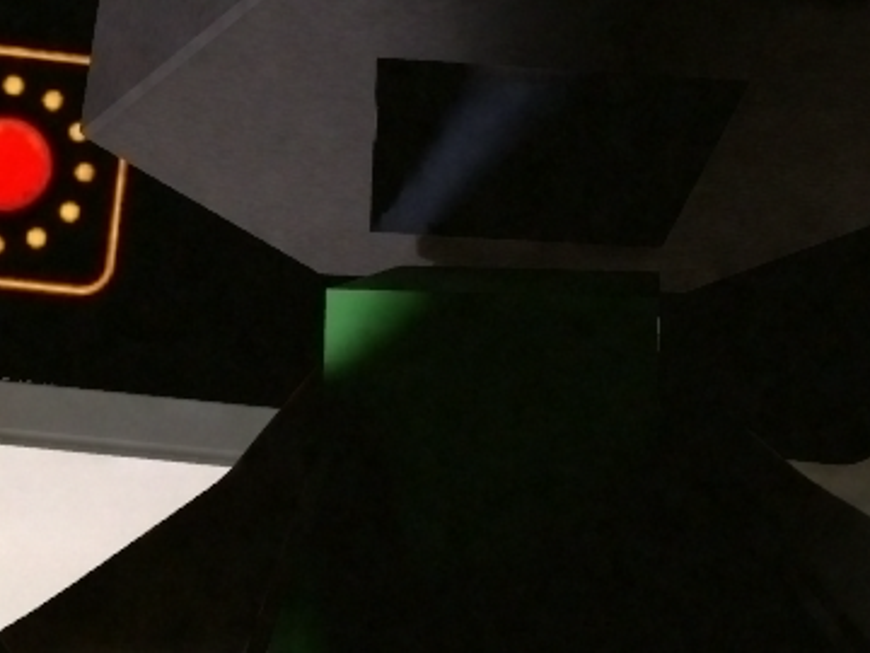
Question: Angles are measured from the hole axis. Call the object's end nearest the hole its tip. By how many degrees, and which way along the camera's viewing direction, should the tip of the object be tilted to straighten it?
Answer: 22° away from the camera

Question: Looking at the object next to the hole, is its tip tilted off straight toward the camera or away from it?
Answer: Its tip is tilted off toward the camera.

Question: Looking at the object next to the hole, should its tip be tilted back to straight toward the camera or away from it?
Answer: Its tip should be tilted back away from the camera.

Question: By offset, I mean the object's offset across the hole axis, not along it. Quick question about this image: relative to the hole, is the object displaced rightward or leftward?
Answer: It's displaced leftward.

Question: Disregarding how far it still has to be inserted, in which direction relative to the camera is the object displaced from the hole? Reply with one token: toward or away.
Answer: away
